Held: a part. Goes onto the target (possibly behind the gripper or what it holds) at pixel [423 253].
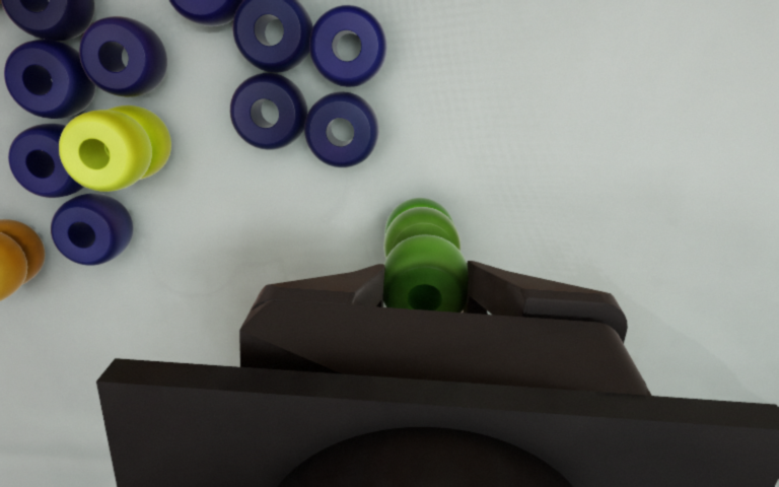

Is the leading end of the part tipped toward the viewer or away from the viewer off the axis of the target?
toward
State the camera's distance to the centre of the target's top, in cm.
20.8 cm
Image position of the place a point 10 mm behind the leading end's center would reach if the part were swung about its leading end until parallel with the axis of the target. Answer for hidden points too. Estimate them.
(427,275)
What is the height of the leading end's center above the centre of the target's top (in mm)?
14.4 mm
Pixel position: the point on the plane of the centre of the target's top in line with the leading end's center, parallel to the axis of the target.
(423,252)
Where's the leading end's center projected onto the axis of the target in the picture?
(425,266)
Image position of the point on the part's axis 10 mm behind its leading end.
(425,282)
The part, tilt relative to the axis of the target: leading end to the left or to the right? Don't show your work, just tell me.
right
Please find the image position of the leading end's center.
(425,265)
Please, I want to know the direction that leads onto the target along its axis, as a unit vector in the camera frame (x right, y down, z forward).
[0.01, -0.28, 0.96]
